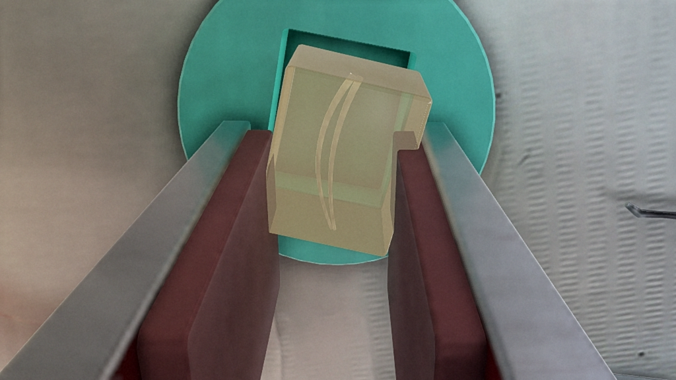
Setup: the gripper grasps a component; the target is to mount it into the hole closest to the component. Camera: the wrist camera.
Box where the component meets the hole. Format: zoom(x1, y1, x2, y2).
zoom(200, 0, 580, 380)
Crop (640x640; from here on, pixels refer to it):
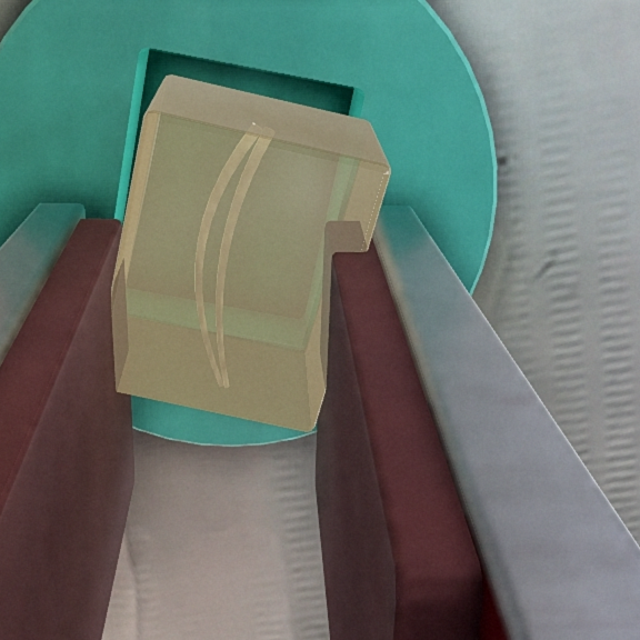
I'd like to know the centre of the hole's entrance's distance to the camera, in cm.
8.3 cm
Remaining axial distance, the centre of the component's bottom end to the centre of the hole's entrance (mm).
Can't tell exactly when looking along the axis: roughly 0 to 8 mm. A look from the side would settle it.
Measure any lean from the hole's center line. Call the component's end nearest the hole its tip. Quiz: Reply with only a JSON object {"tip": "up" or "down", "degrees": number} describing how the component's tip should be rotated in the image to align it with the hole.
{"tip": "down", "degrees": 6}
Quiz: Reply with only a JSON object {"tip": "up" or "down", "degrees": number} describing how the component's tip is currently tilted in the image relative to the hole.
{"tip": "up", "degrees": 6}
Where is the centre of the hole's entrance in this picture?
(228, 205)
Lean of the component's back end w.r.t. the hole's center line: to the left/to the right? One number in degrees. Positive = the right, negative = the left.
-1
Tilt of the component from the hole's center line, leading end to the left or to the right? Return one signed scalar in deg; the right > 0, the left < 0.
1
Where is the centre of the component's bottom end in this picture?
(239, 220)
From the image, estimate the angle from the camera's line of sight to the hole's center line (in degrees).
11
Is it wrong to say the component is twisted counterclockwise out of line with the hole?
Yes
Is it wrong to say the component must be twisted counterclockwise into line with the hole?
No
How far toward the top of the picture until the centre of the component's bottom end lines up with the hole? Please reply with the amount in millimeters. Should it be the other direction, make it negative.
0.6
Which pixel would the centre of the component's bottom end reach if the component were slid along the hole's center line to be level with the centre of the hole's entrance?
(240, 211)
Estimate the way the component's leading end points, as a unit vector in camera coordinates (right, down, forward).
[0.03, -0.40, 0.91]
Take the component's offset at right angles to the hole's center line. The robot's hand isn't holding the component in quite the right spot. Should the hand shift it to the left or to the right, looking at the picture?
It should shift it to the left.
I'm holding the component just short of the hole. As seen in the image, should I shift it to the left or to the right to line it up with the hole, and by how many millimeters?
To the left, 1.0 mm
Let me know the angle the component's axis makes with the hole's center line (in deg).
6
